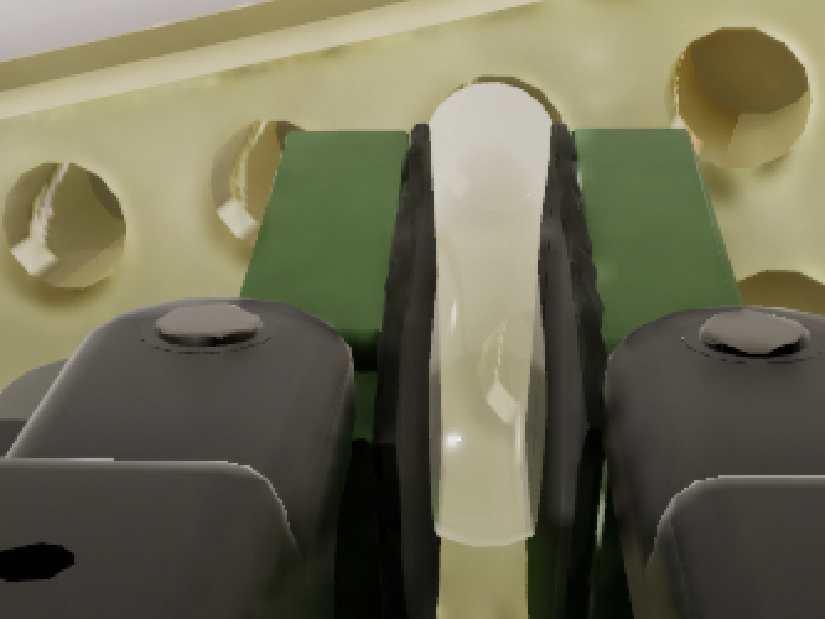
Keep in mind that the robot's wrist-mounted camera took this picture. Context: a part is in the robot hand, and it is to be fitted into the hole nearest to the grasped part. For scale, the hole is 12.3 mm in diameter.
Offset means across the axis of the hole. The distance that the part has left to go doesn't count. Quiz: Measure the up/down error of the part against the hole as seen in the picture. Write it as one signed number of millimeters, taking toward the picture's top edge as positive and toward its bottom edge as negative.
+0.7 mm

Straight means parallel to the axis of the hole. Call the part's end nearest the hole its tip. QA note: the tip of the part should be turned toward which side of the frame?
Right

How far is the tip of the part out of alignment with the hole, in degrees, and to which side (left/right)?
11 degrees, left
